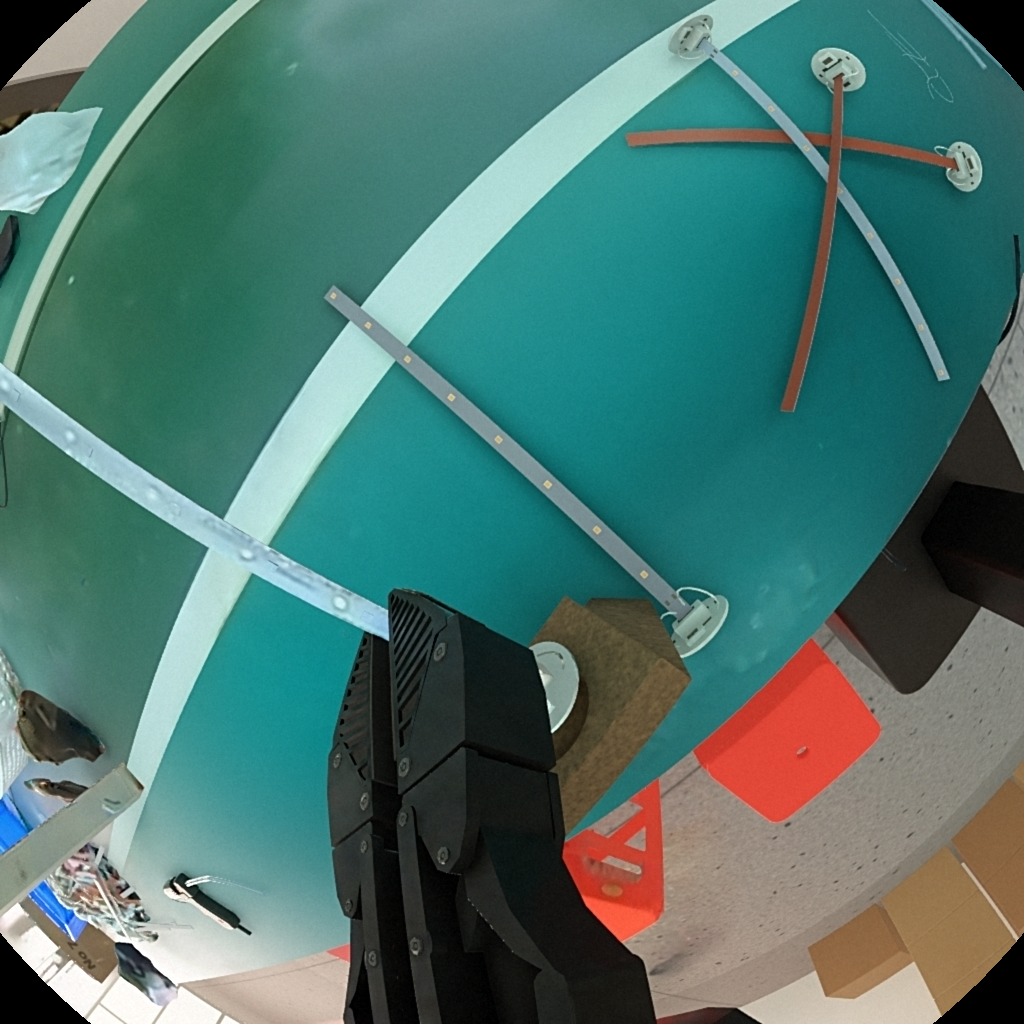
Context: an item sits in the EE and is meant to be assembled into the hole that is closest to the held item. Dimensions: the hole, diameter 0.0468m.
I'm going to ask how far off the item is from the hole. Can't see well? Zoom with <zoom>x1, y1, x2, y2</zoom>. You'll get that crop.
<zoom>120, 310, 660, 850</zoom>
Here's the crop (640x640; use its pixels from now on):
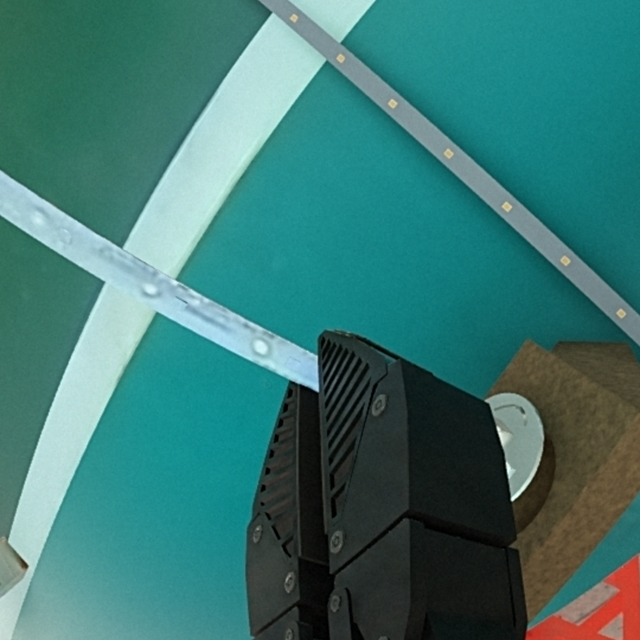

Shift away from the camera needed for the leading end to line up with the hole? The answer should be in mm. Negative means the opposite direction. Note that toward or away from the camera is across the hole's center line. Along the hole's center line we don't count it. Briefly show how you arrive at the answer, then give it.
Leading end at (495, 452), hole at (502, 480)
Gap along the axis ≈ 8.3 mm
Pushed straight in, it lands at (512, 460)
Its miss has a component of 0.5 px farther from the camera
Scale that way ≈ 1.86 px/mm
Offset = 0.5 / 1.86 = 0.3 mm
Final answer: -0.3

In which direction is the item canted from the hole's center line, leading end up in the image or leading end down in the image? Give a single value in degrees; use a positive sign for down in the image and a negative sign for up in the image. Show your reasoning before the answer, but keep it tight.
Leading end at (495, 452)
50 mm back along its center line: (377, 400)
If it were straight, that would be at (378, 386)
The difference has a component of 12.4 px down in the image
At about 3.39 px/mm, that's 12.4 / 3.39 = 3.7 mm
Its rear end leans asin(3.7 / 50) = 4° that way, so its leading end points up in the image
Final answer: -4

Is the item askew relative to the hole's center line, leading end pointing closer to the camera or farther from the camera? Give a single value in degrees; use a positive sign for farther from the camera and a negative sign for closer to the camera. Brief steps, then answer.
If it were straight, the item would be seen about 51° from end-on
It's seen about 47° from end-on
Its rear end leans 51 - 47 = 4° closer to the camera, so its leading end points farther from the camera
Final answer: 4

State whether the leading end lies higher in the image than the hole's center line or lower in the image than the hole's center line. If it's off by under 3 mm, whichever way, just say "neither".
Higher

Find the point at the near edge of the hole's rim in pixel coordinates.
(545, 502)

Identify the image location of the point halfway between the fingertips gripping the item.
(347, 372)

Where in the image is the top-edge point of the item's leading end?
(521, 396)

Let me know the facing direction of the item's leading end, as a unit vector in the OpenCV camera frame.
[0.71, 0.51, 0.48]
